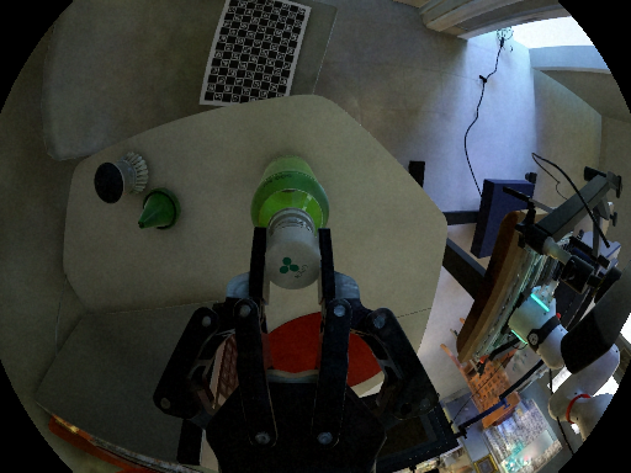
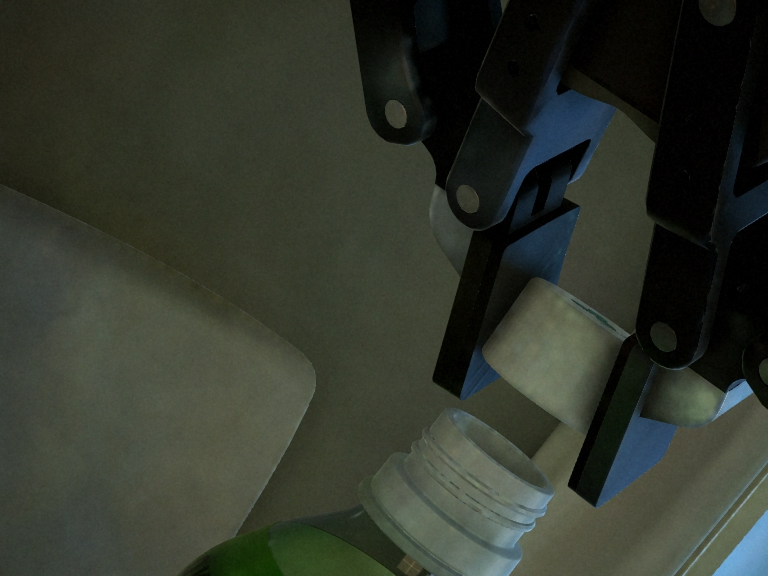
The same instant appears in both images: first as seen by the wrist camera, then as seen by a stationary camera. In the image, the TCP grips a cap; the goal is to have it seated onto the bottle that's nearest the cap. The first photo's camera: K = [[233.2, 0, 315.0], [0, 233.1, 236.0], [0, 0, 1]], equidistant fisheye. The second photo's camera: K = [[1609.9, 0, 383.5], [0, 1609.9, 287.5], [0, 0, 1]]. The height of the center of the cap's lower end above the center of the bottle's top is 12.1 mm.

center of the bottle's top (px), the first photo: (292, 243)
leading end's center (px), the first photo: (293, 250)
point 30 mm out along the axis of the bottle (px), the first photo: (294, 271)
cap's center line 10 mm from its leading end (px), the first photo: (292, 259)
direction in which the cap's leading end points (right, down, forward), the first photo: [-0.06, -0.43, 0.90]
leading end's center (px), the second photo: (547, 399)
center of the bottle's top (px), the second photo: (500, 449)
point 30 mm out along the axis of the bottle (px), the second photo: (603, 319)
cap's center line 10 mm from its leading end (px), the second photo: (579, 354)
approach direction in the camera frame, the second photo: [-0.59, 0.79, 0.16]
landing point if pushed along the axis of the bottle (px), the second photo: (506, 451)
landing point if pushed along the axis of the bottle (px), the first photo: (292, 240)
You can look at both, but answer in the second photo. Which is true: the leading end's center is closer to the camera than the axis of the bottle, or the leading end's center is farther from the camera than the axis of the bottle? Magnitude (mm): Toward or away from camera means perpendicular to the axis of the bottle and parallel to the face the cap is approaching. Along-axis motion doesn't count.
2.0 mm farther
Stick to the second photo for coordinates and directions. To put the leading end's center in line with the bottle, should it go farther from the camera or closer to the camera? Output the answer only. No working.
closer
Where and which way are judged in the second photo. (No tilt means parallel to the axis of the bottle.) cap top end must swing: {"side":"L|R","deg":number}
{"side":"R","deg":3}
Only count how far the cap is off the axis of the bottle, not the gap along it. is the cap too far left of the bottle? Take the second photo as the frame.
no
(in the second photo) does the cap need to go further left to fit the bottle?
yes
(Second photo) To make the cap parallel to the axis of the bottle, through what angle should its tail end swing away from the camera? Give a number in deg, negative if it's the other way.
-1
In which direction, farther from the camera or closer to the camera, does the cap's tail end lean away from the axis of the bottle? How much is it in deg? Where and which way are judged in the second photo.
1 degree farther
